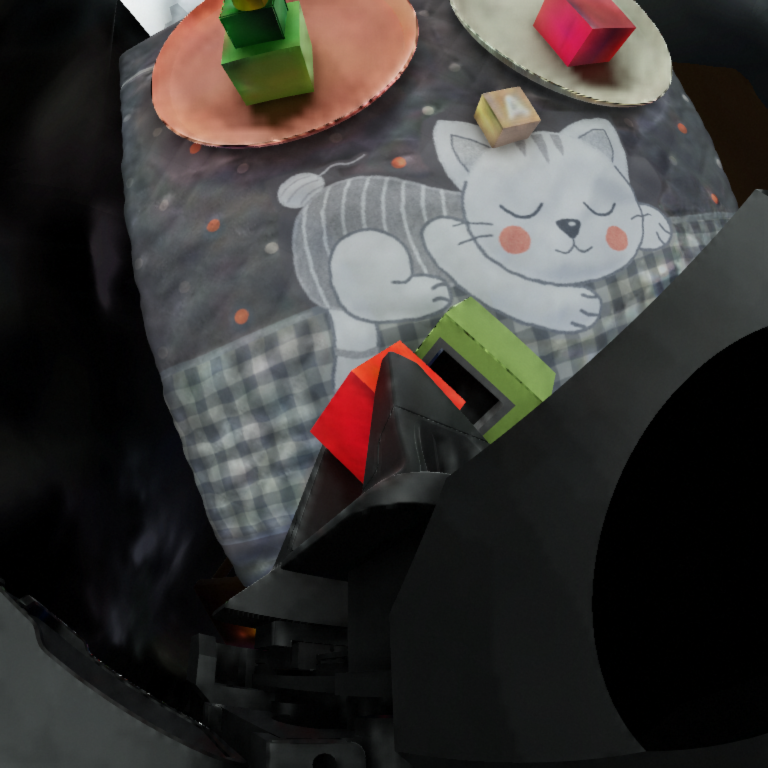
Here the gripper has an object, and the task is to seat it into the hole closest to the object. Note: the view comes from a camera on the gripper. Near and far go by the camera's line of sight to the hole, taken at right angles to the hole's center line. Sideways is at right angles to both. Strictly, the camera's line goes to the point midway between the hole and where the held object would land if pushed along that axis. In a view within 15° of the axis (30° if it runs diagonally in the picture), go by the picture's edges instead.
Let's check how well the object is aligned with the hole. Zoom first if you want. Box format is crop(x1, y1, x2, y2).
crop(300, 180, 580, 460)
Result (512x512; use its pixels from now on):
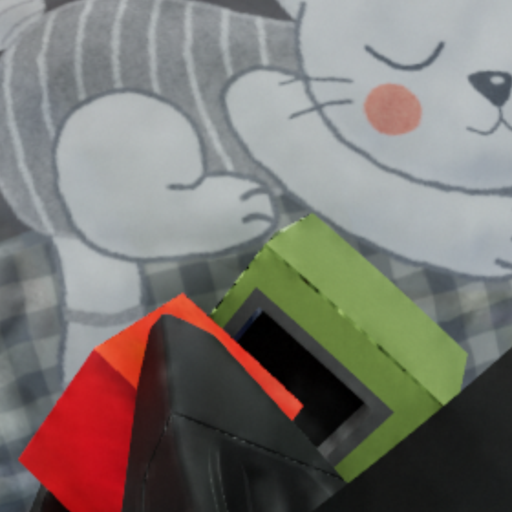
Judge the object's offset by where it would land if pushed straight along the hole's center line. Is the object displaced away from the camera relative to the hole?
No
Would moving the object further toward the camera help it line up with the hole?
No
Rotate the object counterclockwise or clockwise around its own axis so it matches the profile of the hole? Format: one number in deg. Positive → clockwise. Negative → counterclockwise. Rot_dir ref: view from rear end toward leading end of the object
-1
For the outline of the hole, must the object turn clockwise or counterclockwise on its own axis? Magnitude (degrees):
counterclockwise, 1°
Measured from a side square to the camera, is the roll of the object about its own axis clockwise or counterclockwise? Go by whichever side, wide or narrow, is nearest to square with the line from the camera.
counterclockwise
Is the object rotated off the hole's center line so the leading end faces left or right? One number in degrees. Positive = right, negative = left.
1
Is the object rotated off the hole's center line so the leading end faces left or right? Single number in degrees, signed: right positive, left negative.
1
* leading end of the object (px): [198, 399]
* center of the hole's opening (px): [271, 407]
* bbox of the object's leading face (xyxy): [106, 292, 303, 494]
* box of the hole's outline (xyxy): [178, 306, 374, 497]
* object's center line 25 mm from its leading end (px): [133, 459]
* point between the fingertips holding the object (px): [132, 396]
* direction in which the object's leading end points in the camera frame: [0.47, -0.37, 0.80]
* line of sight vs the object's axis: 35°
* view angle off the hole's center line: 32°
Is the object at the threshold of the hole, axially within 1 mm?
no
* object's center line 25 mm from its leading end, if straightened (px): [135, 461]
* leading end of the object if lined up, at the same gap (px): [235, 453]
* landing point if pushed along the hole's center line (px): [239, 359]
